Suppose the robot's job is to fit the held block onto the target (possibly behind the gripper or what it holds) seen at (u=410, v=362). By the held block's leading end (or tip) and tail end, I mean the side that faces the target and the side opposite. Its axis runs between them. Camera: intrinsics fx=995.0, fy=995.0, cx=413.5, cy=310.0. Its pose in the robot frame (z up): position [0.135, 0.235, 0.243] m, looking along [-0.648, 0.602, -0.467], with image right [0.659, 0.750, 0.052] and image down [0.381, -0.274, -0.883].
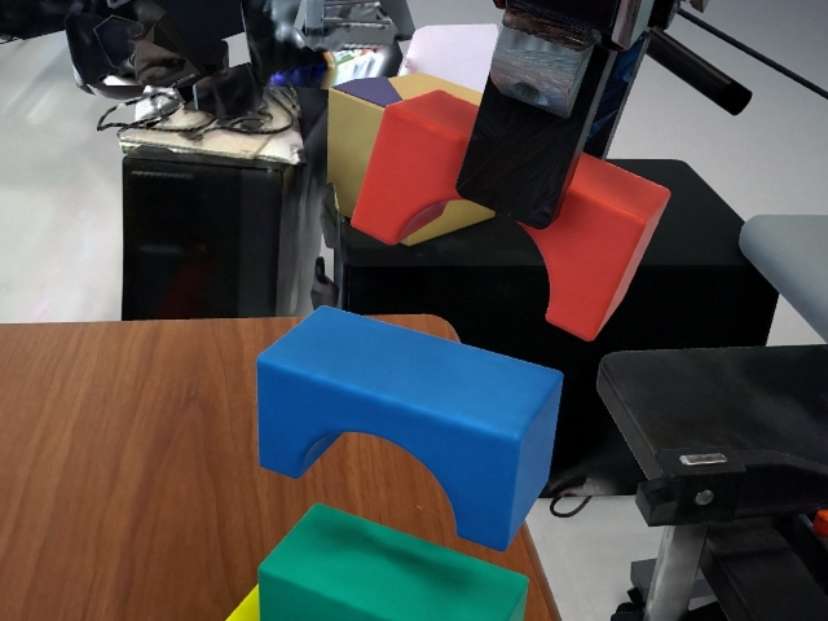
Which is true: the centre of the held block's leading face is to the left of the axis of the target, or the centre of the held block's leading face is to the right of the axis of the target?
Right
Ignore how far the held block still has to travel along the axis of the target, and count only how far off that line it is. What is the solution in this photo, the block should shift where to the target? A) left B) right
A
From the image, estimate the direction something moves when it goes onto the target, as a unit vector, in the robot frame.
[0.00, 0.00, -1.00]
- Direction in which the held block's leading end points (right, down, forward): [-0.30, 0.84, 0.45]
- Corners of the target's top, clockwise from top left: [252, 355], [321, 301], [566, 369], [520, 438]
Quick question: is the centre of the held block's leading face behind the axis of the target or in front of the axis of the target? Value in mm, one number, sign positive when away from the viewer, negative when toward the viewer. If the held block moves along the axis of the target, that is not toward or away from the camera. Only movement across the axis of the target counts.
+25.7
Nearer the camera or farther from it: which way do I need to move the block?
Nearer the camera.
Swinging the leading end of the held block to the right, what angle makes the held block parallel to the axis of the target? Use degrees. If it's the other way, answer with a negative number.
+14
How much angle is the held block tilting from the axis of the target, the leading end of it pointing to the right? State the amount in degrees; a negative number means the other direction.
-14
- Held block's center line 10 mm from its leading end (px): [502, 226]
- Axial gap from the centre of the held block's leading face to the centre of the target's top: 12.3 mm
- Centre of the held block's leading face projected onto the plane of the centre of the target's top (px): [483, 312]
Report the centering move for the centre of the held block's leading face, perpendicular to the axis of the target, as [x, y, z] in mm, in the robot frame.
[7.2, -29.1, 0.0]
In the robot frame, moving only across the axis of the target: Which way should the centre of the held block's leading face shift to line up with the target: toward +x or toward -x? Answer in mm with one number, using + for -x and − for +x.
-7.2
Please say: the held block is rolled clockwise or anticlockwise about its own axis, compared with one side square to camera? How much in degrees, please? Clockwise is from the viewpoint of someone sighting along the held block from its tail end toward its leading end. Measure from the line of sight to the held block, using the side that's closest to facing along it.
Clockwise, 12°
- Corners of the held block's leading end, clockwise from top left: [347, 226], [401, 197], [621, 302], [591, 345]
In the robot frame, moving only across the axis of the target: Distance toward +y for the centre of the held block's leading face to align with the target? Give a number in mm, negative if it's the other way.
-29.1
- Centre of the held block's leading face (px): [487, 265]
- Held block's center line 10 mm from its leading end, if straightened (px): [491, 224]
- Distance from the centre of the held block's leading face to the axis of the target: 30.0 mm
